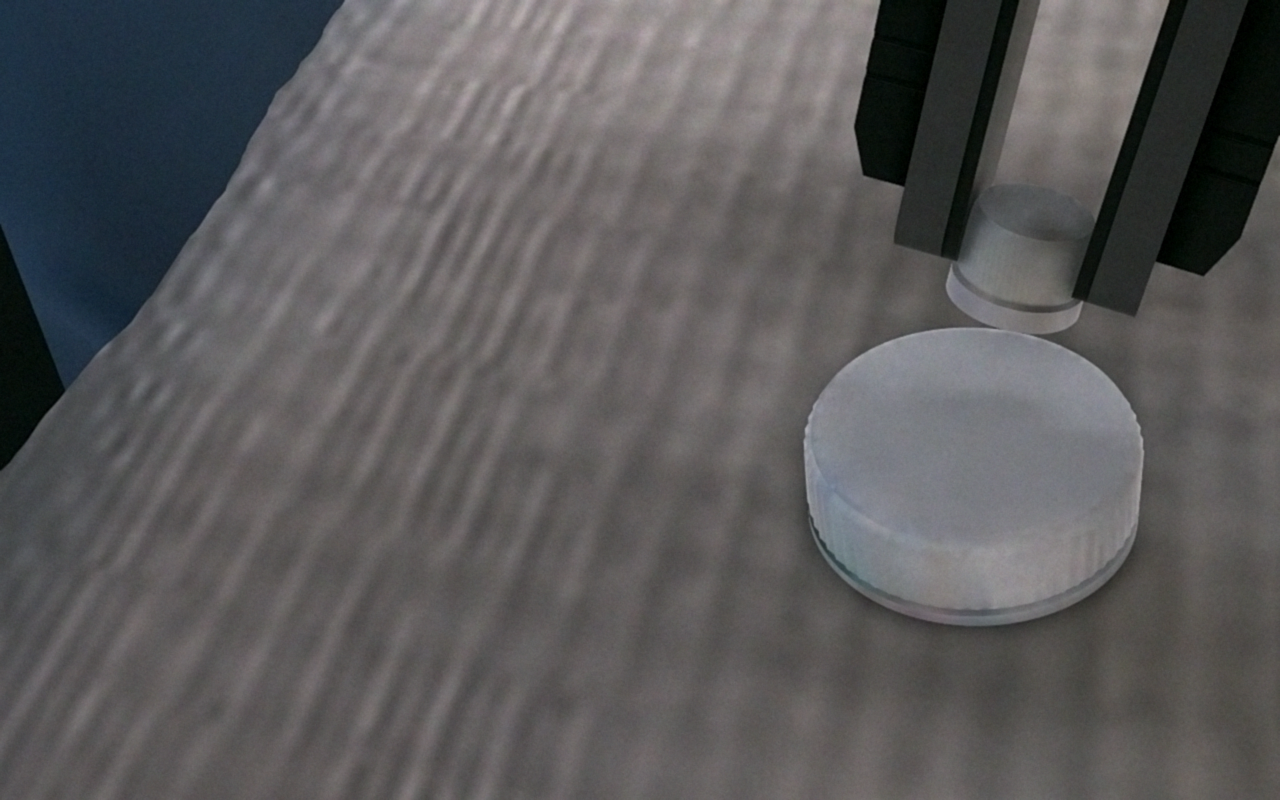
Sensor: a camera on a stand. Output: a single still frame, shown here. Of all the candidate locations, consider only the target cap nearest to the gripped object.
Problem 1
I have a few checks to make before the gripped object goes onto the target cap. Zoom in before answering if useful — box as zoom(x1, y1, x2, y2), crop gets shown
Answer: zoom(630, 150, 1250, 770)
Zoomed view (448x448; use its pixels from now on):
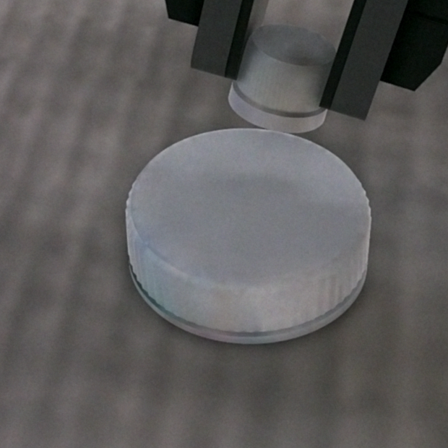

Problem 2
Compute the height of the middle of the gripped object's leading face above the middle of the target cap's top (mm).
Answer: 21.0 mm

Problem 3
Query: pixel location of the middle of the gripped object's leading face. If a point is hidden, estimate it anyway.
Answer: [276, 106]

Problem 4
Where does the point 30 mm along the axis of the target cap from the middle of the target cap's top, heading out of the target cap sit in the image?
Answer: [250, 44]

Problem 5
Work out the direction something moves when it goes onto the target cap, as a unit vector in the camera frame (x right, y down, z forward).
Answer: [0.09, 0.75, 0.66]

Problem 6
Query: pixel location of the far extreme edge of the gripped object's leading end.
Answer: [275, 82]

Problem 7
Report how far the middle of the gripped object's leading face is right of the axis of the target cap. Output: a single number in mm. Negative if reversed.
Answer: +4.0

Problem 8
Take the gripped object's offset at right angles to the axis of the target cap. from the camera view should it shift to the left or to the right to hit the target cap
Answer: to the left

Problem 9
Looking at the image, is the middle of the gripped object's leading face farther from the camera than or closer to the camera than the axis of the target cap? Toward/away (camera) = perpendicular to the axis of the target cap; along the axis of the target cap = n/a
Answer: closer

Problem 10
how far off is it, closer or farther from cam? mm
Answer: closer, 2.7 mm

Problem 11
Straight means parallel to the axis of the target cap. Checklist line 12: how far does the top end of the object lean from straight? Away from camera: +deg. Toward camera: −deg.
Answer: 8°

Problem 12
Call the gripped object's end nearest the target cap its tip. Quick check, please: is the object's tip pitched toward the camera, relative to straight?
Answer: Yes

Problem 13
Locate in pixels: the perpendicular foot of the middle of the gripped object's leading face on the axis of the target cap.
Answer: [249, 94]

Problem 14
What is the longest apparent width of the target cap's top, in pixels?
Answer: 239 px

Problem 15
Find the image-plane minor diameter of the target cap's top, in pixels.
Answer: 158 px

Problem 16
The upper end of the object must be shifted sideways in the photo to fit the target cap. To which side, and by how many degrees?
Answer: Left, 11°

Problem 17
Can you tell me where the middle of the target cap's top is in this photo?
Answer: [246, 199]

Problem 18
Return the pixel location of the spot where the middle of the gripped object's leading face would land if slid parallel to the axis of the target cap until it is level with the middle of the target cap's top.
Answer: [271, 212]

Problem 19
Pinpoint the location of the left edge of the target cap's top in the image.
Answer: [128, 195]

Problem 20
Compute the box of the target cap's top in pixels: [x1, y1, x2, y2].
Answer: [129, 125, 368, 284]

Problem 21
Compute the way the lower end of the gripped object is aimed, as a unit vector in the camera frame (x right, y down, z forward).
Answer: [-0.12, 0.81, 0.57]

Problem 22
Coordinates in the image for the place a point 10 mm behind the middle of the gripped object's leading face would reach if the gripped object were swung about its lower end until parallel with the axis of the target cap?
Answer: [278, 51]
